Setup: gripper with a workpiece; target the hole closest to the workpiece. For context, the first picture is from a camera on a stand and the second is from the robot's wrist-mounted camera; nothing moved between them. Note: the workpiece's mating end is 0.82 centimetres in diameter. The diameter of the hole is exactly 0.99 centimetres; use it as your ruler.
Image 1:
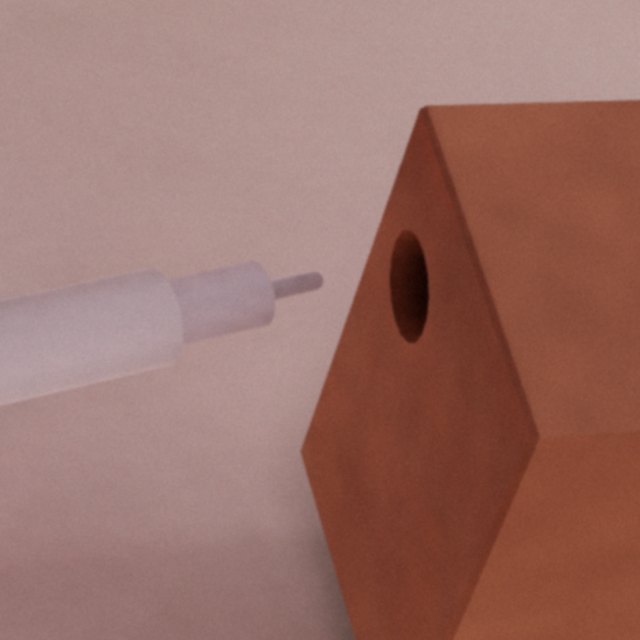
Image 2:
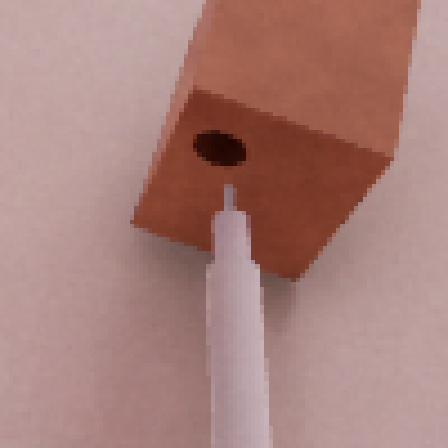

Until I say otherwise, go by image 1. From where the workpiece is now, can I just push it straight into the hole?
No. Tilt the workpiece's tail end 9° up in the image and 12° away from the camera, pivoting on its leading end. Move the workpiece 1.0 mm down in the image and 4.9 mm away from the camera. Then slide it straight in.
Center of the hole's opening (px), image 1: (409,286)
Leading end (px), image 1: (321,278)
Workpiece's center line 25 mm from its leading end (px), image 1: (57,339)
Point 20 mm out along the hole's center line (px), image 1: (185,296)
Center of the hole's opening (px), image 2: (220,149)
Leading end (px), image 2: (228,185)
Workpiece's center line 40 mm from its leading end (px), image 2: (240,419)
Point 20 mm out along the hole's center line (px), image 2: (193,247)
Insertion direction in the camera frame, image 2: [0.20, -0.80, 0.56]
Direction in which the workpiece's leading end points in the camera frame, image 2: [-0.05, -0.83, 0.55]
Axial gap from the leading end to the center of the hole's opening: 9.5 mm
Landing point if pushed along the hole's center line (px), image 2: (240,140)
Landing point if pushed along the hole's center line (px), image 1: (428,273)
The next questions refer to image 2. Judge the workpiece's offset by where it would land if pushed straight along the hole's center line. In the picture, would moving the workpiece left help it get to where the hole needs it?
Yes
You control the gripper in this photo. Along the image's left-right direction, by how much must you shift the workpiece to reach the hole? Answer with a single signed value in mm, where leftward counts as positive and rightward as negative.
+2.9 mm
